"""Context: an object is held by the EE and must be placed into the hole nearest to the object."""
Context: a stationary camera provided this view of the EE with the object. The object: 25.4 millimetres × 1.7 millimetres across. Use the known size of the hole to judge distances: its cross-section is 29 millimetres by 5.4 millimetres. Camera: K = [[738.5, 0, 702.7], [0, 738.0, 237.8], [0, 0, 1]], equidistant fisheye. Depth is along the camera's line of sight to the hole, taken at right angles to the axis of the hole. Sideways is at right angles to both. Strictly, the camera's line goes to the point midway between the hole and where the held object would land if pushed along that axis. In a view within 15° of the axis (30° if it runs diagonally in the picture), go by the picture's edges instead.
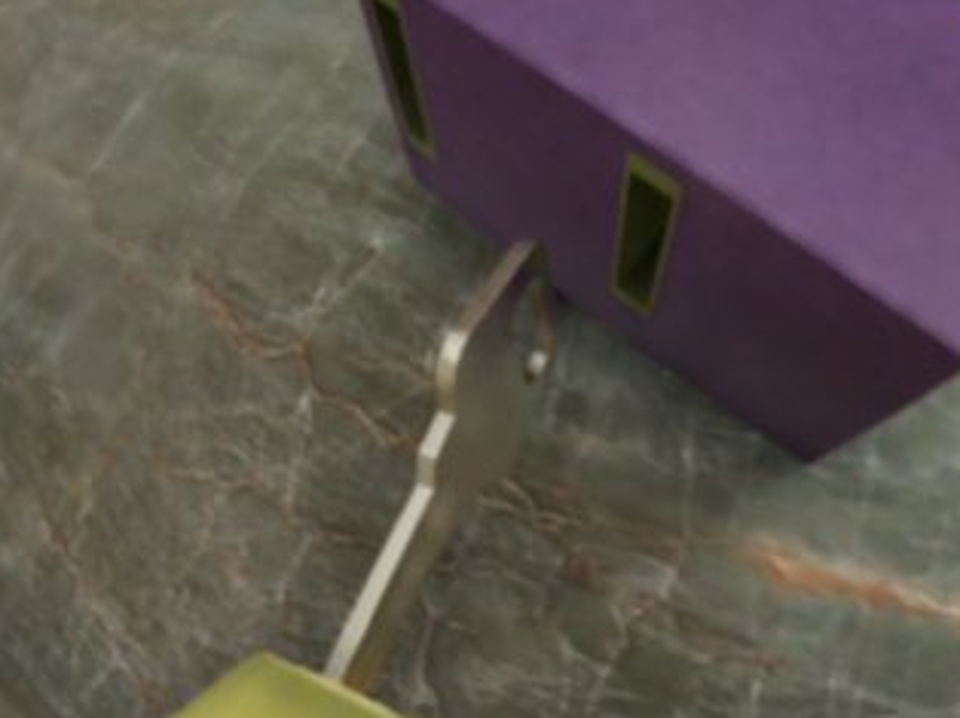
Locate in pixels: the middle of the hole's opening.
(639, 249)

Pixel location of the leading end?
(548, 291)

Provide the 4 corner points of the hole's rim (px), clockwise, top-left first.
(630, 170), (673, 199), (646, 308), (614, 285)

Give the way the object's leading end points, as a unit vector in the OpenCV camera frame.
[0.29, -0.70, 0.65]

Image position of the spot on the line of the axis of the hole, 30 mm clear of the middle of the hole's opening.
(470, 452)

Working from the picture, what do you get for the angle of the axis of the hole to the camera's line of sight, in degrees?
67

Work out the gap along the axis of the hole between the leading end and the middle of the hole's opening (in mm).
12.5

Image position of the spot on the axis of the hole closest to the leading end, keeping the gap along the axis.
(572, 329)

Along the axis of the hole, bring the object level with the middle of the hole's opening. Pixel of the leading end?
(620, 209)

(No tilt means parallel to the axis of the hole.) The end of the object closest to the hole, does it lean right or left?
It leans left.

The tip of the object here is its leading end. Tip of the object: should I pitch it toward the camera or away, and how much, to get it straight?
Toward, 16°

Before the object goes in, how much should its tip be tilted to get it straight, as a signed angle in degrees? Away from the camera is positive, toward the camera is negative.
-16°

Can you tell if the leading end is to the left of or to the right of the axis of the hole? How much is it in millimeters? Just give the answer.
4.6 mm left

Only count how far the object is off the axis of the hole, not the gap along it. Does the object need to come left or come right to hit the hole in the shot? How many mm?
Right, 4.6 mm

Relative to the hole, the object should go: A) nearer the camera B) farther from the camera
B

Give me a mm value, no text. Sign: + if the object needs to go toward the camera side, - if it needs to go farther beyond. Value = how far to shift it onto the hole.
-4.9

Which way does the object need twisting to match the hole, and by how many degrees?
Clockwise, 11°
